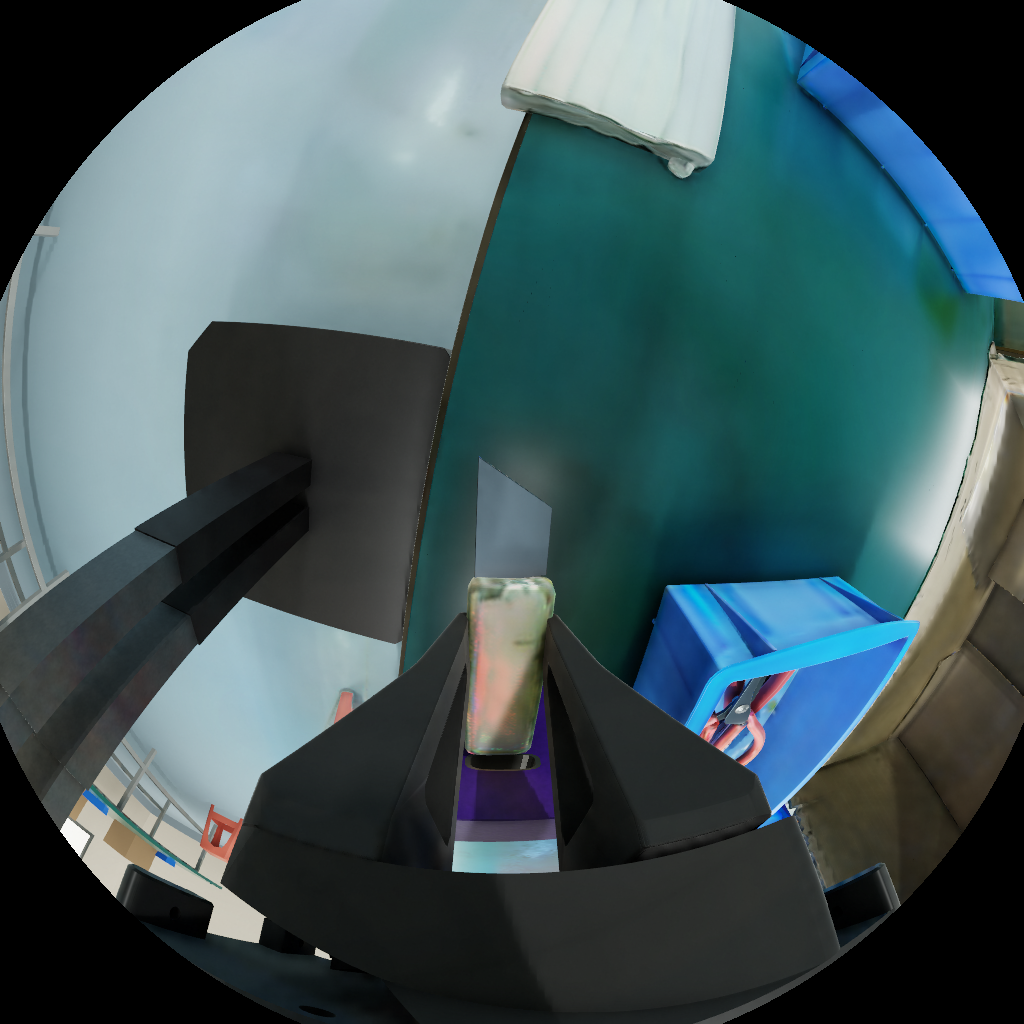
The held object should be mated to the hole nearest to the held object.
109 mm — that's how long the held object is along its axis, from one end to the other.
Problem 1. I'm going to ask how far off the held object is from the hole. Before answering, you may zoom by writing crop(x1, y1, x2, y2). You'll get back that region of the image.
crop(340, 580, 600, 840)
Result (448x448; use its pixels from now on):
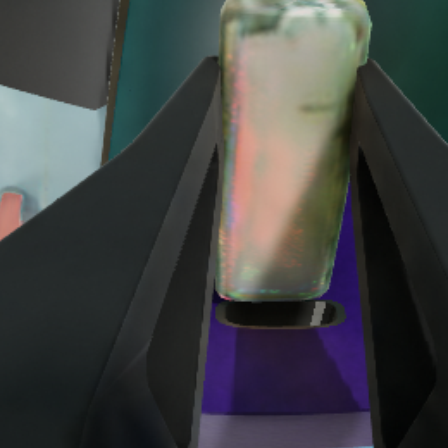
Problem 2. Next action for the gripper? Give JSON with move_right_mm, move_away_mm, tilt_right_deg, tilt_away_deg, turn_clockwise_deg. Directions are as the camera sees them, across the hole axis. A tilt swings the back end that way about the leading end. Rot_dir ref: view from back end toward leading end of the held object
{"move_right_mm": 2.9, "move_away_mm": -1.5, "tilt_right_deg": 2, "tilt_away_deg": -1, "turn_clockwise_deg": 0}
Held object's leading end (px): (271, 293)
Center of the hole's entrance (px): (281, 313)
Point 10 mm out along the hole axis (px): (285, 291)
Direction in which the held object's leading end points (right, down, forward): [-0.07, 0.94, 0.34]
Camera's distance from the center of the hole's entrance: 15.8 cm
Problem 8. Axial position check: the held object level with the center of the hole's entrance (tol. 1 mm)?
No
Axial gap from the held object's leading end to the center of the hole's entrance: 6.1 mm
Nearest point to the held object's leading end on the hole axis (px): (283, 300)
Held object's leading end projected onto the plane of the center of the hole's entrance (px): (269, 306)
